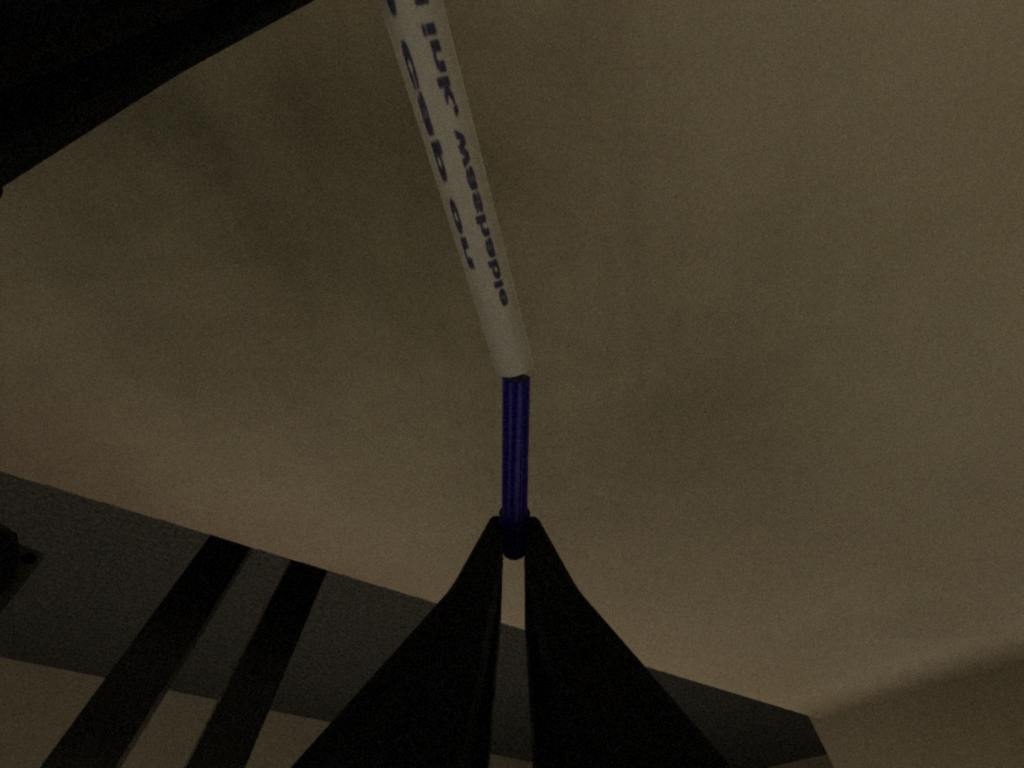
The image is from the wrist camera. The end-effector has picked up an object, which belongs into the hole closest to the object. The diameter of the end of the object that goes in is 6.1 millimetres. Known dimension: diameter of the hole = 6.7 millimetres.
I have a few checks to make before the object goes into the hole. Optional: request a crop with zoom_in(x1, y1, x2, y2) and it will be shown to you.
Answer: zoom_in(430, 340, 610, 520)
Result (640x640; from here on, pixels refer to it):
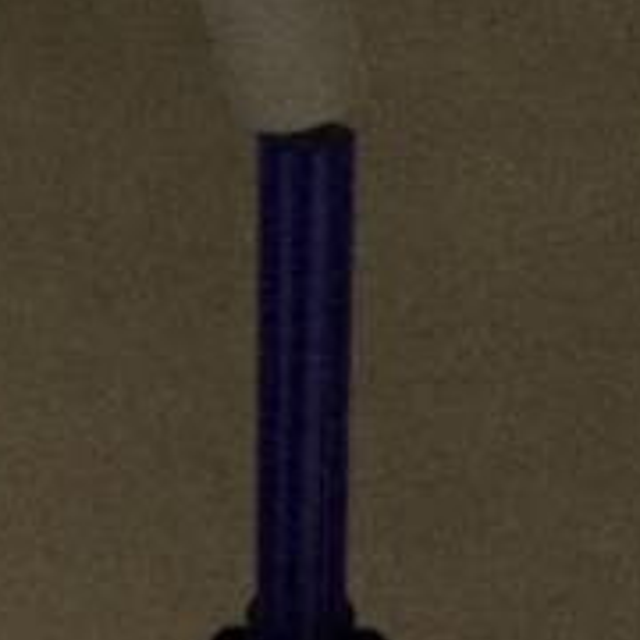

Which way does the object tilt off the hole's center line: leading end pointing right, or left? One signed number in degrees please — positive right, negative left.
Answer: 15

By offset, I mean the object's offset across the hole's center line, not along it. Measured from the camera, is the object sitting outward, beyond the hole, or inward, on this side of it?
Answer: Inward

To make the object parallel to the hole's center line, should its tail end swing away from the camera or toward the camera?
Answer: away

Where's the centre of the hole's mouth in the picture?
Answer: (300, 94)

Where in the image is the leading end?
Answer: (306, 135)

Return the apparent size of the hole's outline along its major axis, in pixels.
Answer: 112

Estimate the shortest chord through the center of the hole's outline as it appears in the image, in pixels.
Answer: 57

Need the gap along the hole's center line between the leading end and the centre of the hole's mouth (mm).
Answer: 2.0

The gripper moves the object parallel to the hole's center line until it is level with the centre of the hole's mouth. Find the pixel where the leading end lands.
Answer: (298, 108)

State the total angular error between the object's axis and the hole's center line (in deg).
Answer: 18
